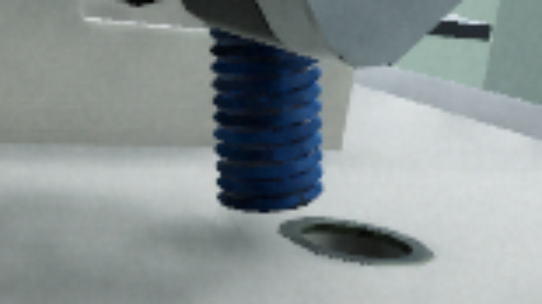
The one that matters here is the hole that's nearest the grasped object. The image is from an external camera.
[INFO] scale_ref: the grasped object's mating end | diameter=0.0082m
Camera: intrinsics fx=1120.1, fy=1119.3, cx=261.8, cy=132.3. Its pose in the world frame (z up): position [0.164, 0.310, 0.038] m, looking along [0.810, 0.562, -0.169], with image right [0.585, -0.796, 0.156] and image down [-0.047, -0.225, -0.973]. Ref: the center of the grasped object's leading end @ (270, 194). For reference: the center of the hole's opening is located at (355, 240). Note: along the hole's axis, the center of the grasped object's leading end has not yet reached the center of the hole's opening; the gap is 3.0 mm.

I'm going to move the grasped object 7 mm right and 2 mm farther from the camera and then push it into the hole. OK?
Not yet. Swing the grasped object's back end 10 degrees right and 8 degrees farther from the camera, pivoting on its lower end. Then make that move, and guide it straight in.

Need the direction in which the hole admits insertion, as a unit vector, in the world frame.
[0.00, 0.00, -1.00]

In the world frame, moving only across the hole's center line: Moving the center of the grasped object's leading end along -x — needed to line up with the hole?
no

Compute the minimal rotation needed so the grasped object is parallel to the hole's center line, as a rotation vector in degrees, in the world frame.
[5, 12, 0]
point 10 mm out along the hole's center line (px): (378, 116)
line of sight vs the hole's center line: 76 degrees
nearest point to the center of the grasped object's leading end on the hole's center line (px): (362, 204)
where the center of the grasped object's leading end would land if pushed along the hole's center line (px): (263, 231)
